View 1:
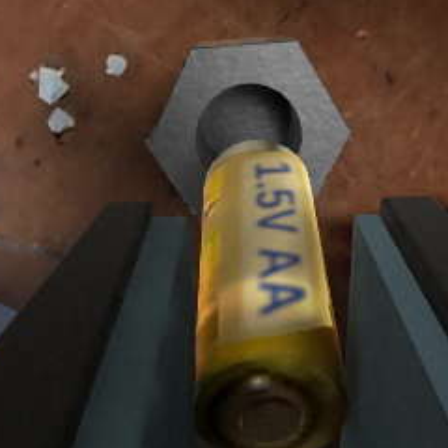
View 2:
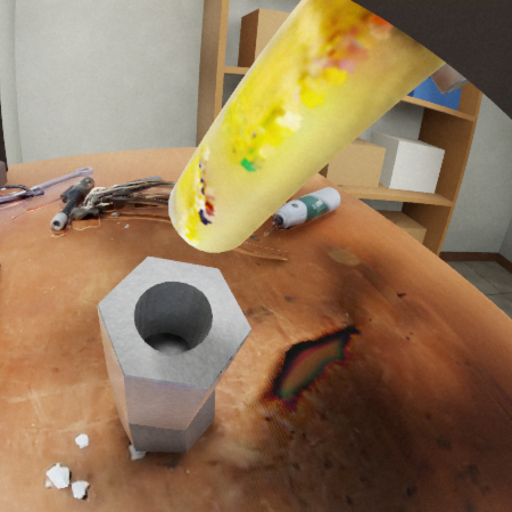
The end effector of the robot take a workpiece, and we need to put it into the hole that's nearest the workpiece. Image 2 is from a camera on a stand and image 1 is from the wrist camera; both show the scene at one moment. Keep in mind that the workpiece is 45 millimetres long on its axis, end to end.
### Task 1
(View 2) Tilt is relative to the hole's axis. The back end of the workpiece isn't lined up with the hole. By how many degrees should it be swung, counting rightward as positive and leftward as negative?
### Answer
-14°

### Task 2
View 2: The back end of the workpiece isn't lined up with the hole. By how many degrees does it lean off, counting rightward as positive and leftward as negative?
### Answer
+14°

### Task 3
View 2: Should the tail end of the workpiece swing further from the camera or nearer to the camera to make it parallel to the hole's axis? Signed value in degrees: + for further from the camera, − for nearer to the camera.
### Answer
7
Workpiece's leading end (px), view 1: [256, 187]
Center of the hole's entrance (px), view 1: [248, 139]
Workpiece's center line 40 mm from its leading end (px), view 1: [269, 384]
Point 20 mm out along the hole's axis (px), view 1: [251, 158]
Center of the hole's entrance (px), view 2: [175, 316]
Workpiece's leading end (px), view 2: [211, 215]
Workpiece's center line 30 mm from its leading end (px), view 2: [339, 68]
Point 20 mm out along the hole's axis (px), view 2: [188, 262]
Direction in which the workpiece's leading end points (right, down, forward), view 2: [-0.48, 0.27, 0.83]
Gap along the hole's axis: 33 mm
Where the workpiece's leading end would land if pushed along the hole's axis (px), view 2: [182, 319]
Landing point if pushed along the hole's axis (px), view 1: [251, 149]

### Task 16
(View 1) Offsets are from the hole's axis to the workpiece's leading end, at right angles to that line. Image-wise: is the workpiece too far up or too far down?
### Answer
Too far down

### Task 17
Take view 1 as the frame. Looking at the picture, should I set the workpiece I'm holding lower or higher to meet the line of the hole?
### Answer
higher
